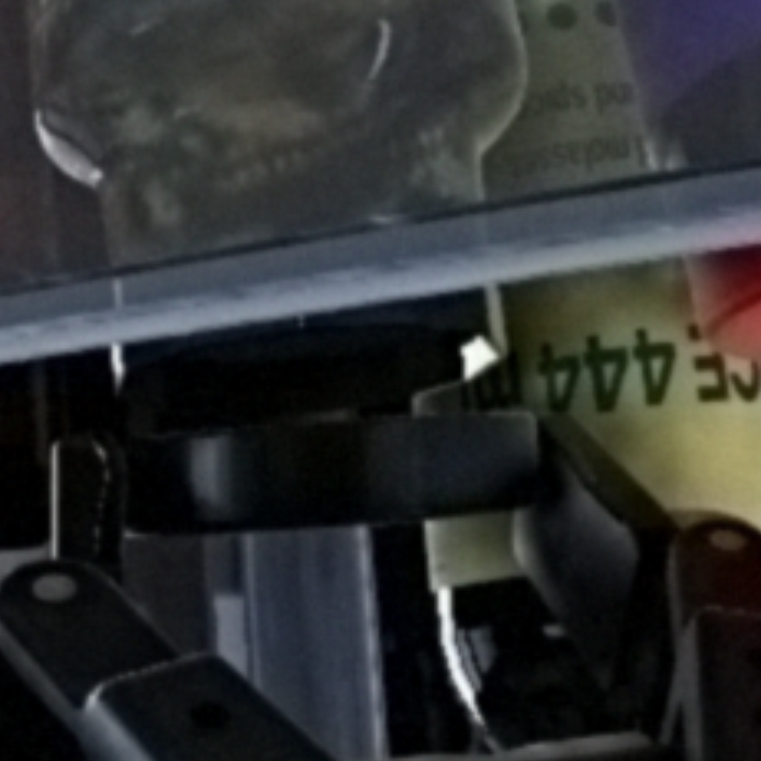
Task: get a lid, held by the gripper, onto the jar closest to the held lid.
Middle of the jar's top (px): (311, 378)
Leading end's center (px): (315, 432)
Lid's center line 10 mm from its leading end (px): (320, 506)
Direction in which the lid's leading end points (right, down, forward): [-0.06, -0.99, 0.11]
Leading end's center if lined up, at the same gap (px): (315, 428)
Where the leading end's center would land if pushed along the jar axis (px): (310, 382)
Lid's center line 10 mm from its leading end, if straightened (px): (321, 506)

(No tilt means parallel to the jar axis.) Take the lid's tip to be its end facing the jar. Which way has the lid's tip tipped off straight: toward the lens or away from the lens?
Toward the lens, by 8°.

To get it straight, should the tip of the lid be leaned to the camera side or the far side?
Lean it 8° to the far side.
